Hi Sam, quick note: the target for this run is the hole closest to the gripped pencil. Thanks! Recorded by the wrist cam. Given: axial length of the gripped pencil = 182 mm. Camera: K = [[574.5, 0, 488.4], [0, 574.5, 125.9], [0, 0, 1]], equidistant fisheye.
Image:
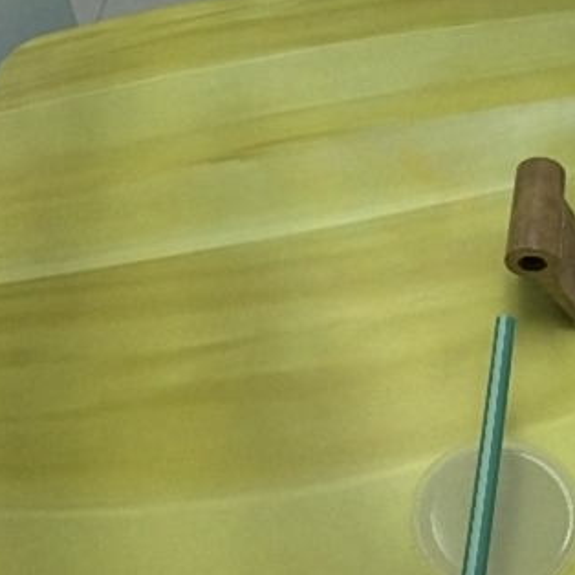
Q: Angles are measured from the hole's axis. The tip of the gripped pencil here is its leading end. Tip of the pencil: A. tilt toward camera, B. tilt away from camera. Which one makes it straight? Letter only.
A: A
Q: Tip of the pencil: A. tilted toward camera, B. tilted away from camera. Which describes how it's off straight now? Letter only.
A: B
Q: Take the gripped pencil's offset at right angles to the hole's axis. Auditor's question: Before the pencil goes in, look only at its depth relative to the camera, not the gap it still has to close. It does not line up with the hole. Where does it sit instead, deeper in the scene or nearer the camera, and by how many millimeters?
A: Nearer the camera, 8.5 mm
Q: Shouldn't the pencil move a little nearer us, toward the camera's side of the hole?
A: No
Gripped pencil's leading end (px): [506, 319]
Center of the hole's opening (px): [532, 264]
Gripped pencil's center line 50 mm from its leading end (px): [491, 446]
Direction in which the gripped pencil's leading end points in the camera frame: [0.11, -0.64, 0.76]
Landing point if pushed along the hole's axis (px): [514, 250]
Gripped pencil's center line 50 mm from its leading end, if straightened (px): [488, 447]
